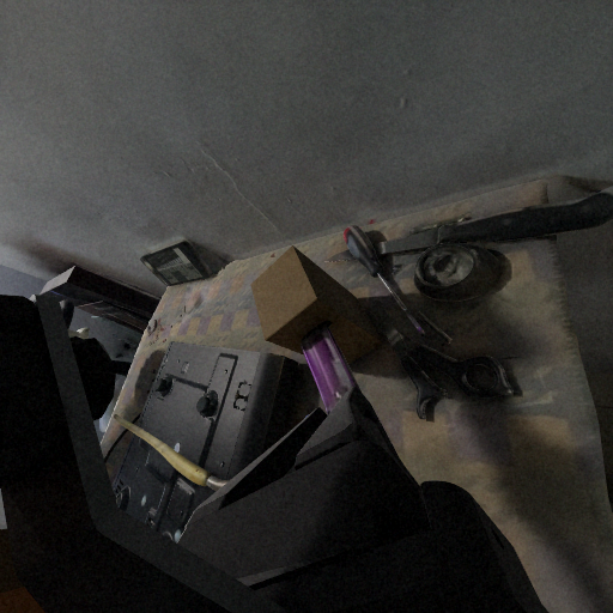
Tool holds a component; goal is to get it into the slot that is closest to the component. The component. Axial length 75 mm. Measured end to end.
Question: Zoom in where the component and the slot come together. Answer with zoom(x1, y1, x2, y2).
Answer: zoom(260, 310, 380, 430)
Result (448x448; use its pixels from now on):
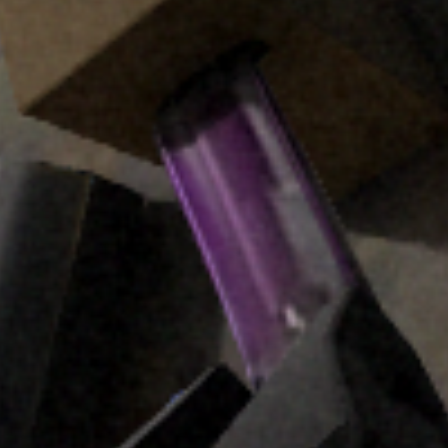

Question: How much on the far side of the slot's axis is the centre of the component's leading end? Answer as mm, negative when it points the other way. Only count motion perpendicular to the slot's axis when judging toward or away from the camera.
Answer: -2.0

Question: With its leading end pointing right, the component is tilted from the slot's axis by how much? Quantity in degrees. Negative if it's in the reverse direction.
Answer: -1

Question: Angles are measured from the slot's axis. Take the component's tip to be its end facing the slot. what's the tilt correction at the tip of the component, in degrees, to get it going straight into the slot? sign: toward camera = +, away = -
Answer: -5°

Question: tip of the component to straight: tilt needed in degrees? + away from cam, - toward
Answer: +5°

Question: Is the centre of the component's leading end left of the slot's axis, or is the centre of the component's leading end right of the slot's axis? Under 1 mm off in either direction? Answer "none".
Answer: Left

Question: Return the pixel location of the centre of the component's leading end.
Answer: [201, 96]

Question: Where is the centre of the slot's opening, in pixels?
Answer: [209, 81]

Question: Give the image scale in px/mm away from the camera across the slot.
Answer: 3.1

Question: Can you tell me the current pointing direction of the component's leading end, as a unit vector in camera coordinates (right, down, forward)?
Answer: [-0.34, -0.76, 0.56]

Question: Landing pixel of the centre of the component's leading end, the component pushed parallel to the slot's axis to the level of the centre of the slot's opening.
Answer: [194, 80]

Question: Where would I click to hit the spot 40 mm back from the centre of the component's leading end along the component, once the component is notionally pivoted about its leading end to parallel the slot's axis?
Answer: [286, 310]
